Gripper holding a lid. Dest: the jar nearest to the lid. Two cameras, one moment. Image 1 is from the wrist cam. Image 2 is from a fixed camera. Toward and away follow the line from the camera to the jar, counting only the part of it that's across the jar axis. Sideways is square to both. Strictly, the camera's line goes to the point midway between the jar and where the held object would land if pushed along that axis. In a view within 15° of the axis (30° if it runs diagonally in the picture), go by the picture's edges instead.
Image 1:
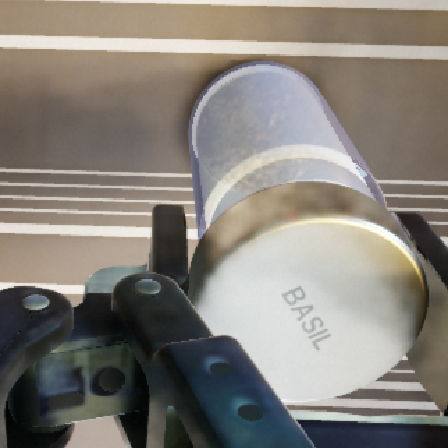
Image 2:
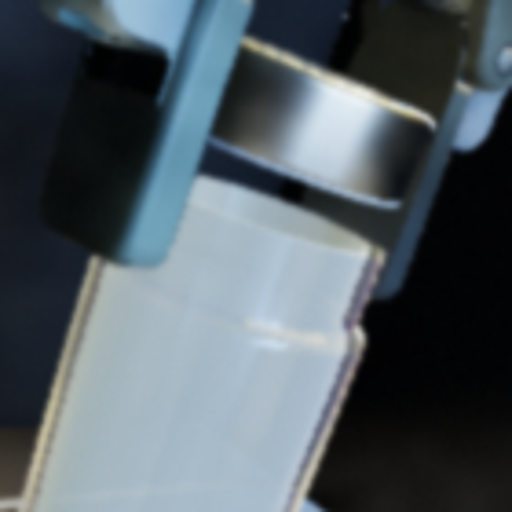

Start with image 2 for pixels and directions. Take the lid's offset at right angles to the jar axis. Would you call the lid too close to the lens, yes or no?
Yes

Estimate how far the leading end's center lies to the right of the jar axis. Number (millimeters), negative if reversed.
-3

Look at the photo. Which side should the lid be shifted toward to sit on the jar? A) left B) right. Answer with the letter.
B

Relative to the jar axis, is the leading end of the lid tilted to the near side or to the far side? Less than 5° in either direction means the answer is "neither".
neither

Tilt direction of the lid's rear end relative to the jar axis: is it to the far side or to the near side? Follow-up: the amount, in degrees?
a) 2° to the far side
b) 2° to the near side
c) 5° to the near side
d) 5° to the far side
b
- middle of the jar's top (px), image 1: (293, 238)
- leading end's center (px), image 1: (297, 277)
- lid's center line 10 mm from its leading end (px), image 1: (305, 306)
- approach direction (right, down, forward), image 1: [0.03, -0.50, 0.87]
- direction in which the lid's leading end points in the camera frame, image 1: [0.02, -0.55, 0.83]
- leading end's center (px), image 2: (261, 144)
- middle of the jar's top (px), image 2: (235, 282)
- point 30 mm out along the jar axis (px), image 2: (302, 97)
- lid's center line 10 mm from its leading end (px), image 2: (287, 83)
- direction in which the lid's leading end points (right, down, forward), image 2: [-0.39, 0.82, 0.41]
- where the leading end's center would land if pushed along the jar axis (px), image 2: (214, 275)
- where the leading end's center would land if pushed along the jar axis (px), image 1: (282, 230)

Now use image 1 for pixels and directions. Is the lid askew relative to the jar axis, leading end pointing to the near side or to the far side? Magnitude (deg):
near side, 4°

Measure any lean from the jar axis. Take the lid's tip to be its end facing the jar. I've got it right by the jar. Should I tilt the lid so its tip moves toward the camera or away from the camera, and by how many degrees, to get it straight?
Tip away from the camera, 4°
